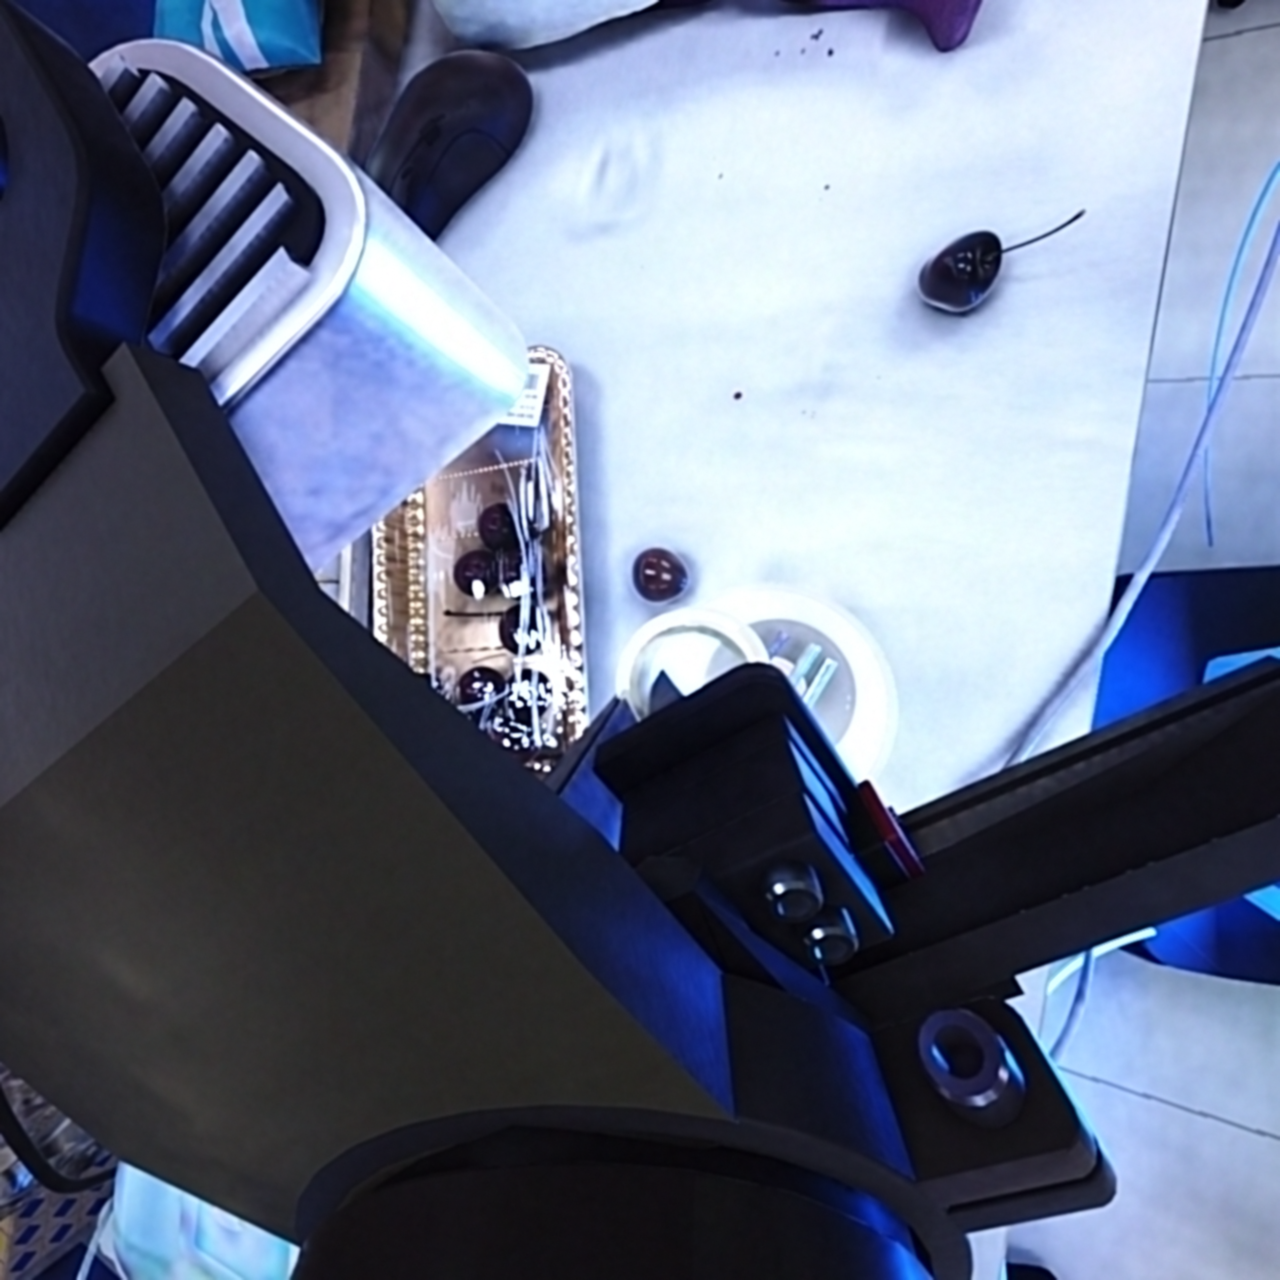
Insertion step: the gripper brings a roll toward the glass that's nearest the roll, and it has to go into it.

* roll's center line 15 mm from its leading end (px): (691, 686)
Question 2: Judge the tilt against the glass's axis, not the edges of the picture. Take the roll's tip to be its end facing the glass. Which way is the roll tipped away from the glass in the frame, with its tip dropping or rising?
rising
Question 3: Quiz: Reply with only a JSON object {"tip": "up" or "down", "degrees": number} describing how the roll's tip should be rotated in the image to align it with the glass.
{"tip": "down", "degrees": 10}
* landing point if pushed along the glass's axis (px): (710, 675)
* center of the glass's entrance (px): (756, 704)
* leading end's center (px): (699, 676)
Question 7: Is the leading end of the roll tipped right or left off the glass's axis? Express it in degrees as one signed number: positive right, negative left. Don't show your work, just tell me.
-5
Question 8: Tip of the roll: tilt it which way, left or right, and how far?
5° to the right
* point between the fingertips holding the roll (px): (650, 692)
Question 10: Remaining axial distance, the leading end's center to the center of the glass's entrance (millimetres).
Hard to tell from nearly end-on: probably 8 to 25 mm. A side view would settle it.
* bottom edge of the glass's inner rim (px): (758, 824)
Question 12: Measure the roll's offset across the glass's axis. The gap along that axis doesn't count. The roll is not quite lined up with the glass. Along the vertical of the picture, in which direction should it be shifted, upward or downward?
Downward
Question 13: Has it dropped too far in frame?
No
